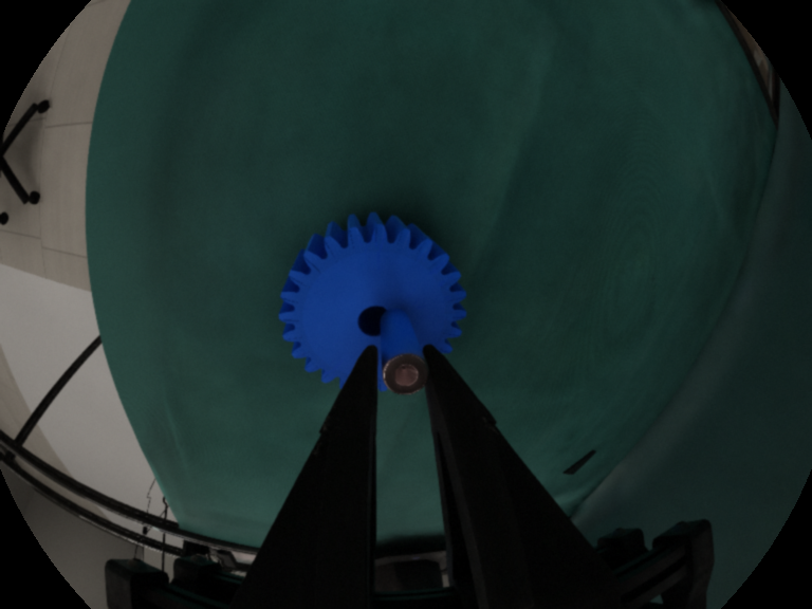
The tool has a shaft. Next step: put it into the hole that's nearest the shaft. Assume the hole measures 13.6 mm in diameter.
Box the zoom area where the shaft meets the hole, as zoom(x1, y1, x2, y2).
zoom(330, 260, 490, 420)
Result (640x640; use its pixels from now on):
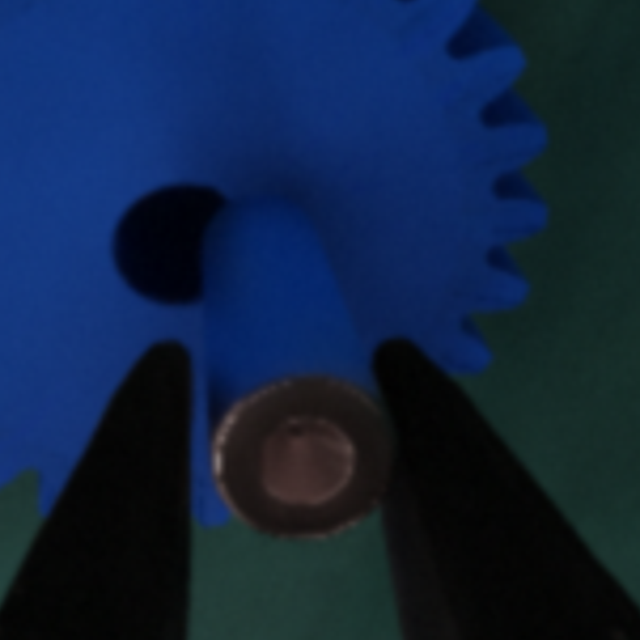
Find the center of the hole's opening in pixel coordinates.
[182, 246]
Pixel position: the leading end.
[259, 249]
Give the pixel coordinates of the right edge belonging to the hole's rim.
[246, 229]
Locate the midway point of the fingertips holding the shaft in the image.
[280, 358]
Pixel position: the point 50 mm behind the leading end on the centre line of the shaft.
[305, 462]
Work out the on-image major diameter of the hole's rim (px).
130 px
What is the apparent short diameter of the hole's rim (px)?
112 px
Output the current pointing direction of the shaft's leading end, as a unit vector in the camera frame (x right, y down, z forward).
[-0.09, -0.21, 0.97]
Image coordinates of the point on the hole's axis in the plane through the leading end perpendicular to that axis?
[186, 262]
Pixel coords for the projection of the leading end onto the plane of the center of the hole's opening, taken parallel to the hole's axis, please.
[254, 233]
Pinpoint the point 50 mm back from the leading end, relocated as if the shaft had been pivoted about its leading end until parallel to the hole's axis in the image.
[374, 608]
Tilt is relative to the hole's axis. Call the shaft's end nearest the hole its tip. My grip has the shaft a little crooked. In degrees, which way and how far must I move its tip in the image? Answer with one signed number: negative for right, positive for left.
2°
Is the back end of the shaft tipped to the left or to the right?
left
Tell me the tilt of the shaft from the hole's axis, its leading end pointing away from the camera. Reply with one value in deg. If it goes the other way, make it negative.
15
